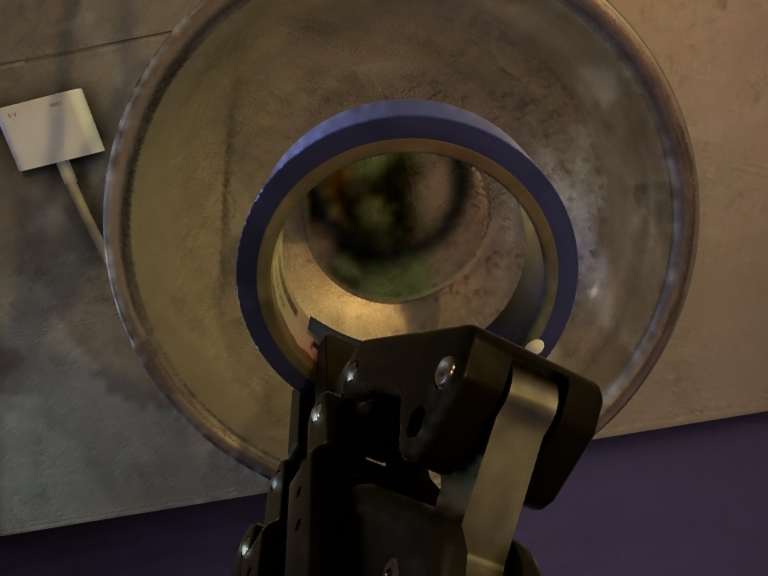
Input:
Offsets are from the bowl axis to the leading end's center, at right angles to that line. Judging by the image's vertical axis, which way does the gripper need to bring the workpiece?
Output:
Down

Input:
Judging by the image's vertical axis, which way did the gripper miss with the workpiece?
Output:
Up

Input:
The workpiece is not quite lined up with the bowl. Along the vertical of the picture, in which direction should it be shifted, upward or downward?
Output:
Downward

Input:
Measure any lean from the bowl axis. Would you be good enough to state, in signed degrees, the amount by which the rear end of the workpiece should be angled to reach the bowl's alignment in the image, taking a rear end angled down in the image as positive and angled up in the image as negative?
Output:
-8.7°

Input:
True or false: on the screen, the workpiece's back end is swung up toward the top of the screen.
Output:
False

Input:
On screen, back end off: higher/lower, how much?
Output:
Lower, 8.7°
